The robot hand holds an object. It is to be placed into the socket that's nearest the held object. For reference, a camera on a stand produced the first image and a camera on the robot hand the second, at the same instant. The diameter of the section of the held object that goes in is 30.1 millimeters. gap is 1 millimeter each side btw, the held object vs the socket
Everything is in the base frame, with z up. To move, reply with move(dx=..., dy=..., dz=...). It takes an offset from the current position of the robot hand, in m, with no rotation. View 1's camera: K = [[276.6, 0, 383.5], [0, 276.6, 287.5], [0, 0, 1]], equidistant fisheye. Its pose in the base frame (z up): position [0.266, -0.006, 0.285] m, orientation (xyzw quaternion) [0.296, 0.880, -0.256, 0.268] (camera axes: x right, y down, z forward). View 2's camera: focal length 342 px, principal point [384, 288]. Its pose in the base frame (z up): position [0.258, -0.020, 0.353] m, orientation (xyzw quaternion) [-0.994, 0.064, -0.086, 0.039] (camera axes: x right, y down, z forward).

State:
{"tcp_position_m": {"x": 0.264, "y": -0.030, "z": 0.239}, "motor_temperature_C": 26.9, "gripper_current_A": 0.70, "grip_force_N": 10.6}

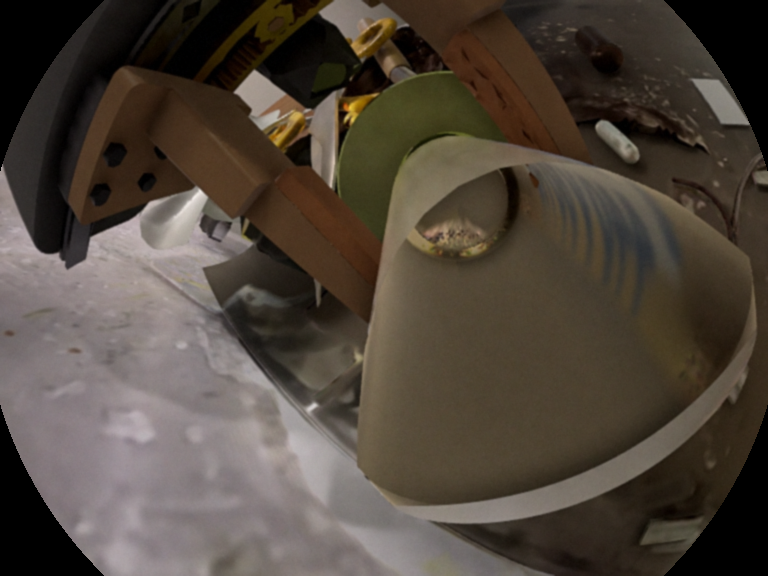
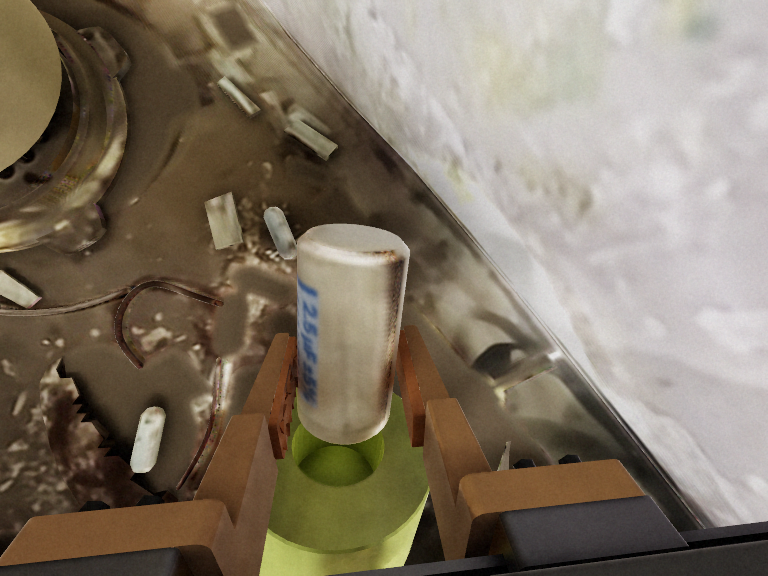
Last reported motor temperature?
26.9 C
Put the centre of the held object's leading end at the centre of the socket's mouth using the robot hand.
move(dx=-0.003, dy=-0.013, dz=-0.009)
